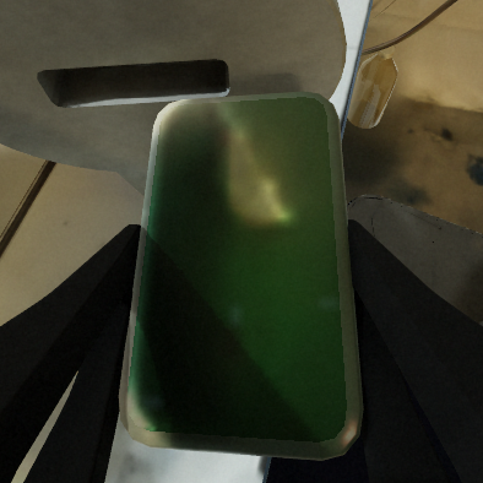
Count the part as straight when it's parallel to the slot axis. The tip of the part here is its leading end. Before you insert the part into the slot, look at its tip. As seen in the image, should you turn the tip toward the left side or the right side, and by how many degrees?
The left side, 4.9 degrees
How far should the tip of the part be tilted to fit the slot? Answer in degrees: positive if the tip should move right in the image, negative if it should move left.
-4.9°
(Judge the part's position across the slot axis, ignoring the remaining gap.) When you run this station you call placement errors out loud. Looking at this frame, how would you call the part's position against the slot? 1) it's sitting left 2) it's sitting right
2
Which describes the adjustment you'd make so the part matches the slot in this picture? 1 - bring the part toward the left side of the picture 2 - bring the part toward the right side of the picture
1
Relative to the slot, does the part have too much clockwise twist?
No.
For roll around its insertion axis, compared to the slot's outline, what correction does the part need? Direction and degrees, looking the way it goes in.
Clockwise 9.7°
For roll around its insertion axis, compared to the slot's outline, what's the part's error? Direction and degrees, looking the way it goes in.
Counterclockwise 9.7°
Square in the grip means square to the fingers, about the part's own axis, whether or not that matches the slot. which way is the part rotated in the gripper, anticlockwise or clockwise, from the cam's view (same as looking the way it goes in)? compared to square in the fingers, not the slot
anticlockwise
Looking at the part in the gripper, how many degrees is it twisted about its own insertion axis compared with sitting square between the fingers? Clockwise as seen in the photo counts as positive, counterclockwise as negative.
-10.4°
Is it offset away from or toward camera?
Toward
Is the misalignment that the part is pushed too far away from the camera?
No
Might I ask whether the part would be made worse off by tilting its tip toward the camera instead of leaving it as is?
Yes
